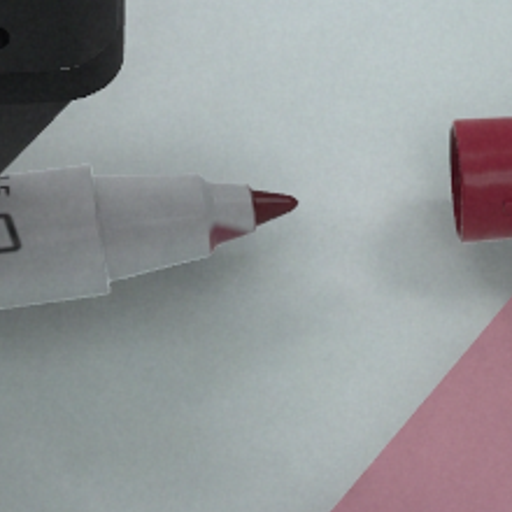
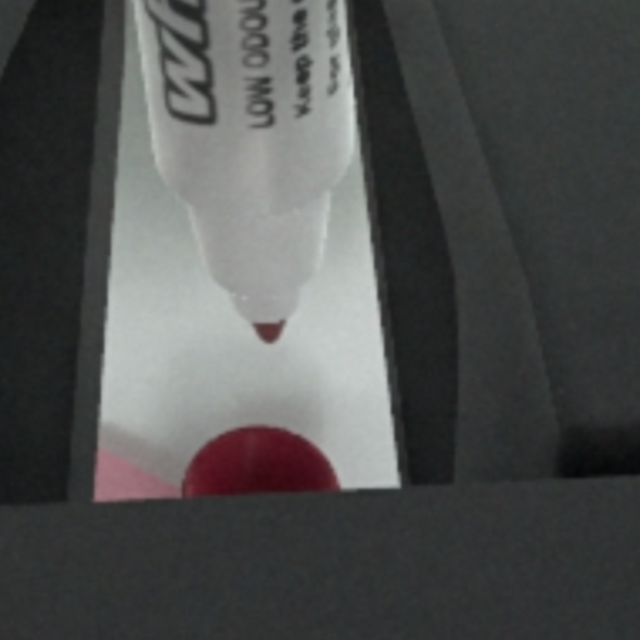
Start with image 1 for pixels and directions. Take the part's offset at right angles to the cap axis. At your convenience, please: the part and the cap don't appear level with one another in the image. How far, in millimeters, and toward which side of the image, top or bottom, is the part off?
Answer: Toward the bottom, 1 mm
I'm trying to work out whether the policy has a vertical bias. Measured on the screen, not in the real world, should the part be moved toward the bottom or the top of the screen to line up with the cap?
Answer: Top
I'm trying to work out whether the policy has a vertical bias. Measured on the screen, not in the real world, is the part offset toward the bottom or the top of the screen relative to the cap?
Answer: Bottom
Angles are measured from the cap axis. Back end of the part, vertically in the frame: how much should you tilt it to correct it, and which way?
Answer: 4°, up
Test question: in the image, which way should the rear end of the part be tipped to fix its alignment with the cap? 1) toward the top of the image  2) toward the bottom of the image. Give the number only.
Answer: 1
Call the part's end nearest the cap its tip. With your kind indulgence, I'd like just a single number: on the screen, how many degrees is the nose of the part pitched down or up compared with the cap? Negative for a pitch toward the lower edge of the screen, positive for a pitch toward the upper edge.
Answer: +4°
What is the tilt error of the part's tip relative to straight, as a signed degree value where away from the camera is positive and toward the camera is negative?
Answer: +5°
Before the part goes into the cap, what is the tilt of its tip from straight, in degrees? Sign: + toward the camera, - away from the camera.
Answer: -5°
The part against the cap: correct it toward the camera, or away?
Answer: toward the camera
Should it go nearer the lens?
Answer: Yes
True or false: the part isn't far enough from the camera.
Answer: False
